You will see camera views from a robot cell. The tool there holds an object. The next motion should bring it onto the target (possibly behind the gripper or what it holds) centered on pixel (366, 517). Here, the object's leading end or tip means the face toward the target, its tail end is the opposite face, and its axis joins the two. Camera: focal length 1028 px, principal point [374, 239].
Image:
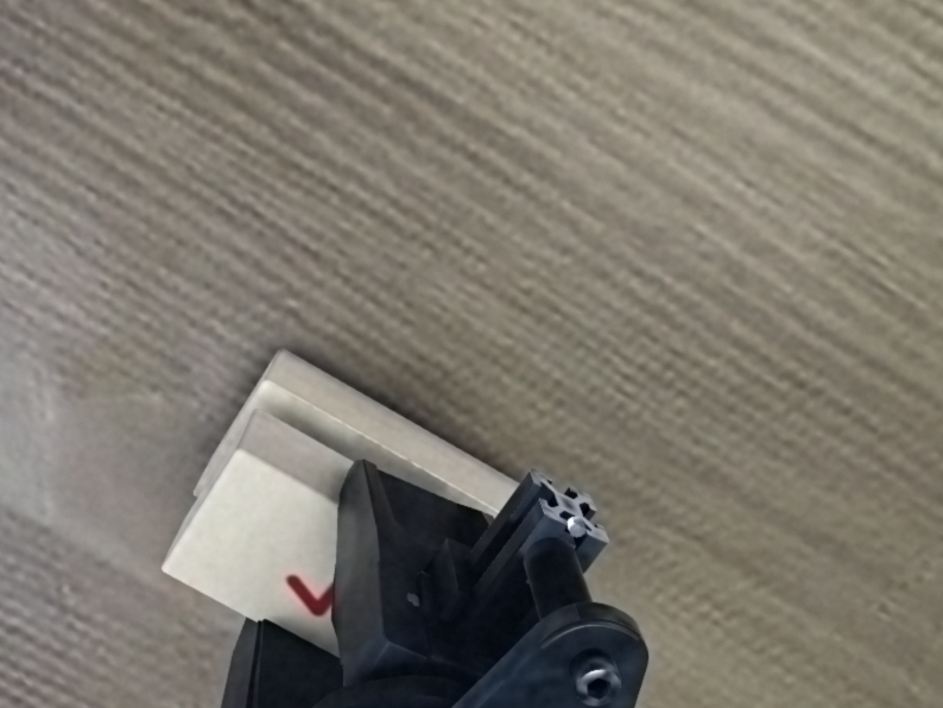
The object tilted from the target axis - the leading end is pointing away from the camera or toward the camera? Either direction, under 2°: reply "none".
none

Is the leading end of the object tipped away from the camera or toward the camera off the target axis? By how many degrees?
1° toward

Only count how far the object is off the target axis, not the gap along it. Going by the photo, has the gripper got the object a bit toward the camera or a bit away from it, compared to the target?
A bit away from the camera, 2.9 mm.

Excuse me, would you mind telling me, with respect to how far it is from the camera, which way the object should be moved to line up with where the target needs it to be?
Nearer the camera

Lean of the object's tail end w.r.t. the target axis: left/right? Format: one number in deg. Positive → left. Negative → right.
-1

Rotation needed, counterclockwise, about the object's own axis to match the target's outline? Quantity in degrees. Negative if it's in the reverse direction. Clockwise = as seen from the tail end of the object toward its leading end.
0

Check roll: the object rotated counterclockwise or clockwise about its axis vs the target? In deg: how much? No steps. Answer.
0°

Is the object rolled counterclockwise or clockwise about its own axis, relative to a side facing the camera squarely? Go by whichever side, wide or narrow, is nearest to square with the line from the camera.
Clockwise
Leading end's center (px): [359, 543]
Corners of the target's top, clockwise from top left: [262, 375], [550, 540], [463, 651], [189, 496]
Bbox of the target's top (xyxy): [189, 375, 550, 651]
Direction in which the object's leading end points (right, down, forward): [0.11, -0.33, 0.94]
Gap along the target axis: 4.3 mm
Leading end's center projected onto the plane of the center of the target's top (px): [362, 530]
